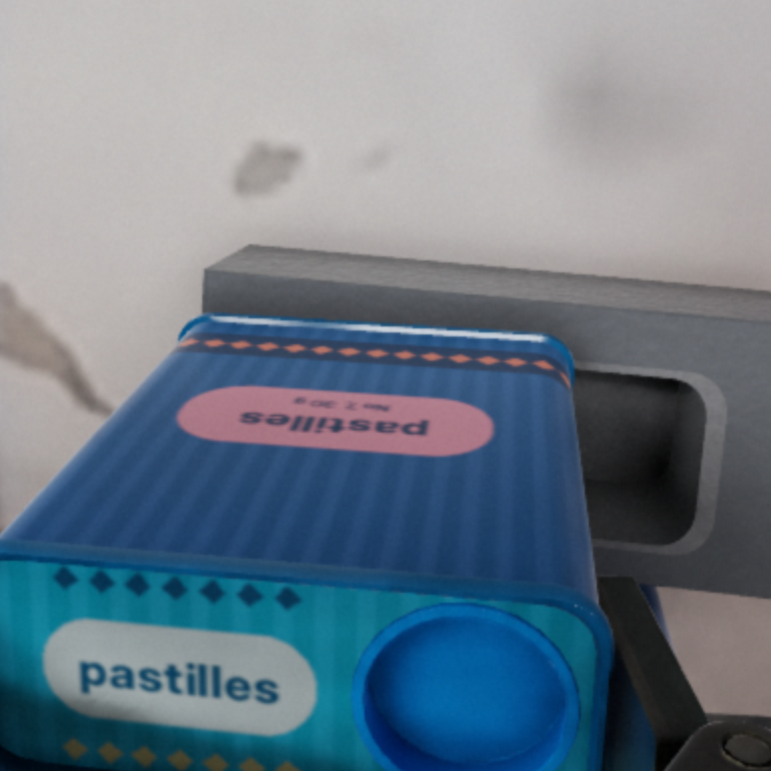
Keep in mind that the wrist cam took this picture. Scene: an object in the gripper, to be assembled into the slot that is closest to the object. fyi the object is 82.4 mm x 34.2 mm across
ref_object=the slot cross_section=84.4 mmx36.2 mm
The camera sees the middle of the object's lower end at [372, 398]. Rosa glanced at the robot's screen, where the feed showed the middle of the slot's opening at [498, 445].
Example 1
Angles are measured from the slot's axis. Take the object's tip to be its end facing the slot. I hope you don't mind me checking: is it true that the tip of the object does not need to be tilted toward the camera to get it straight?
Yes
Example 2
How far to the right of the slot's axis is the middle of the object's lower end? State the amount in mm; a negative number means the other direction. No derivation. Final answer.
-27.9
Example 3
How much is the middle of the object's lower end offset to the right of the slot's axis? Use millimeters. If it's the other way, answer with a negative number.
-27.9
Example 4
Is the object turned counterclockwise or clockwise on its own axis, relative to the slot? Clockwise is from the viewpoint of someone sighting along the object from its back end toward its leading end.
Counterclockwise
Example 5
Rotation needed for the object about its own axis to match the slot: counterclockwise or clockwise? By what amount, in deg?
Clockwise, 2 degrees
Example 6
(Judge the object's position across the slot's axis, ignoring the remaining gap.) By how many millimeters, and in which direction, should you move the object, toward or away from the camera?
4.2 mm away from the camera
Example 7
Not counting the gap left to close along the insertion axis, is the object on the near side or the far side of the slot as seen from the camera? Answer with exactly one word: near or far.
near
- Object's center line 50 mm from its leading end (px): [331, 519]
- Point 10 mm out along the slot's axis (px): [497, 461]
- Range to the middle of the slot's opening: 22.6 cm
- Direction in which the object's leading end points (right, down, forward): [0.10, -0.23, 0.97]
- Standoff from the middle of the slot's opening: 3.6 mm
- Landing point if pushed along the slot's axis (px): [375, 393]
